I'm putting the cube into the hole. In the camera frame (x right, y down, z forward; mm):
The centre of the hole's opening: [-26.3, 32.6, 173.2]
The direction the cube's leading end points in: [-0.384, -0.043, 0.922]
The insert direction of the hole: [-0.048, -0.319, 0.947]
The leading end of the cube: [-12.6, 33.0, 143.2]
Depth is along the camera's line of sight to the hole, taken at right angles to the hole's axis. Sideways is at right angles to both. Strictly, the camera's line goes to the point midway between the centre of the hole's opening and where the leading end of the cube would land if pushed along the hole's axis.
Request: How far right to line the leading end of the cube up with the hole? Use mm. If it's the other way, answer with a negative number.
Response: -10.7

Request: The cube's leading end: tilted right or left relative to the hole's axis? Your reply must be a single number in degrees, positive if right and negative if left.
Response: -17

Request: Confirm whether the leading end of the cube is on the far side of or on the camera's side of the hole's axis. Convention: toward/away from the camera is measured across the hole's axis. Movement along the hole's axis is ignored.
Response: camera's side

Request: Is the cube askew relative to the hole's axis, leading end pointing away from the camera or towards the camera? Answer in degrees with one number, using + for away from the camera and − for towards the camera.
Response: 18
